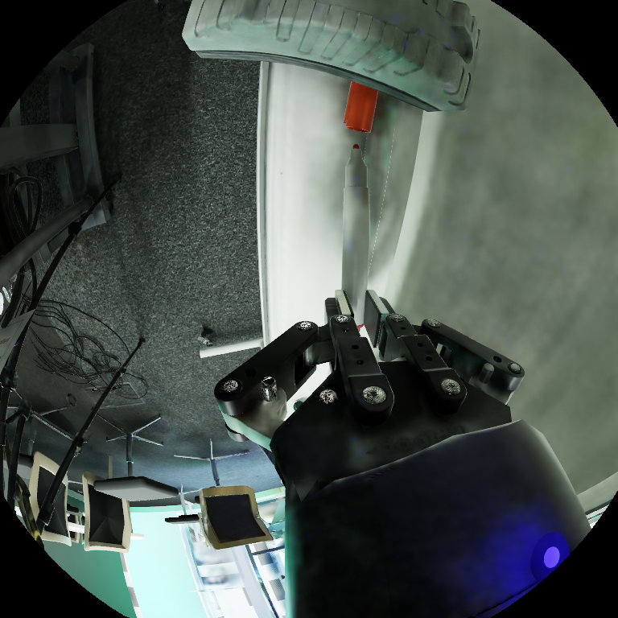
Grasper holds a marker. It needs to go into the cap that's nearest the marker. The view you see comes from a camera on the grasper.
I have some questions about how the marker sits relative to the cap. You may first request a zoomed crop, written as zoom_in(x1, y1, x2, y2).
zoom_in(310, 100, 410, 200)
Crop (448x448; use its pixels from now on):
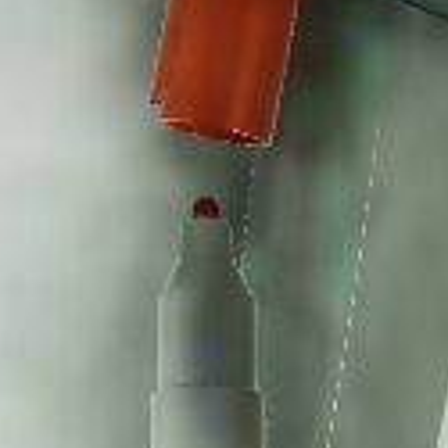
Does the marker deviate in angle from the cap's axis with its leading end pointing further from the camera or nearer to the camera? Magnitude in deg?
further, 17°
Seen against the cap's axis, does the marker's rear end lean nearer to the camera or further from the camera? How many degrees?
nearer, 17°
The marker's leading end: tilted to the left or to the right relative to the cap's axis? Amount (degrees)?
left, 12°
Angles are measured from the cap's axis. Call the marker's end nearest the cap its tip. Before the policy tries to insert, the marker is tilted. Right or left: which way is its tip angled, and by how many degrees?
Left, 12 degrees
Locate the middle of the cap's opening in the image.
(214, 132)
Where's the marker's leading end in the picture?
(205, 199)
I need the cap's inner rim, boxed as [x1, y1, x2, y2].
[166, 120, 263, 145]
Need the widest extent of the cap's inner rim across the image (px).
100 px
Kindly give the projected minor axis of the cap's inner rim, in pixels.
12 px
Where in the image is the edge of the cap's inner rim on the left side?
(165, 122)
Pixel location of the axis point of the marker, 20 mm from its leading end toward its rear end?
(207, 327)
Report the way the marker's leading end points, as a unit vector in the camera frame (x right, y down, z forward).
[0.00, -0.95, -0.31]
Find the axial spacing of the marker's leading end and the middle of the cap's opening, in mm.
10.3 mm
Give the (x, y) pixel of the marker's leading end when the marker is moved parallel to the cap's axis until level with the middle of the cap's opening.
(219, 133)
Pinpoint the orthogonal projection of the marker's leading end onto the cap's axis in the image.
(201, 198)
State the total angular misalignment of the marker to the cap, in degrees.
20°
